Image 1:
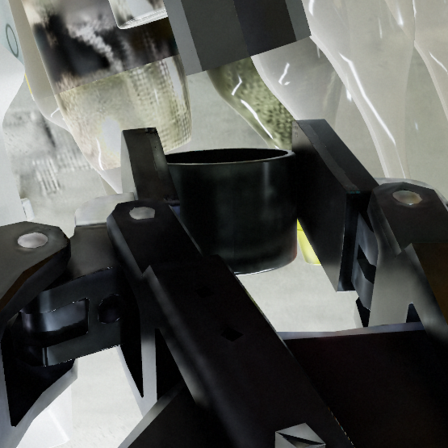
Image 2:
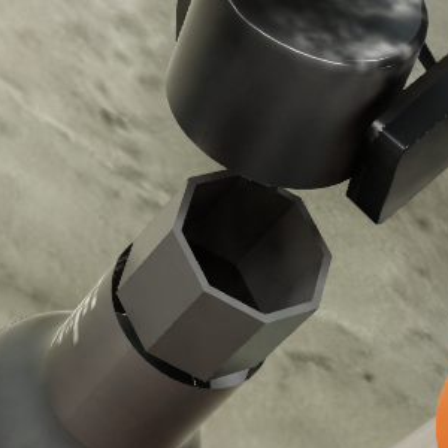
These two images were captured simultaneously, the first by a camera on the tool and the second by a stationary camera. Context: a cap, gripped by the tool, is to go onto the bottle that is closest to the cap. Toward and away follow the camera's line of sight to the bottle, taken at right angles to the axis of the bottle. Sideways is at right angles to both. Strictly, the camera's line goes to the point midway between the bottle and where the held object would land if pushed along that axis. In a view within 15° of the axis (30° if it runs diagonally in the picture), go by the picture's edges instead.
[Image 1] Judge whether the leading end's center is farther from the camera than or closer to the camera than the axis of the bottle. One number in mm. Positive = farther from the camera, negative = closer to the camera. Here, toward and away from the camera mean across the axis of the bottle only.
-3
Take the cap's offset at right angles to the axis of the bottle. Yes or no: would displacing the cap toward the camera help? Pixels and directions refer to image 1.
No
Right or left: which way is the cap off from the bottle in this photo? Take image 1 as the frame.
It's off to the left.
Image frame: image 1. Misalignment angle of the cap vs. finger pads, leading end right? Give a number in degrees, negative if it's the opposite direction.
-1
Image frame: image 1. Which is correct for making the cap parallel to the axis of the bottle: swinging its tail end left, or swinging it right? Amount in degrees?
14° right
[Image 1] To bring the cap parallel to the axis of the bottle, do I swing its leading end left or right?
Left
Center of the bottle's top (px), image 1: (247,56)
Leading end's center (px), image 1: (220,154)
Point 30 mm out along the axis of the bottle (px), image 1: (285,182)
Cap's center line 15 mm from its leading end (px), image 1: (223,220)
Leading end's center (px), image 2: (270,109)
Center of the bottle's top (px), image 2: (254,242)
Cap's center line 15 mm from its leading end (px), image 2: (303,34)
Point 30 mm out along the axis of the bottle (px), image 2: (353,138)
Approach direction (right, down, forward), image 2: [-0.46, 0.45, 0.76]
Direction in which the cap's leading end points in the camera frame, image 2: [-0.30, 0.62, 0.73]
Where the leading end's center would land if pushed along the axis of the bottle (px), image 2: (212,176)
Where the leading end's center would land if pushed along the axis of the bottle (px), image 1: (195,73)
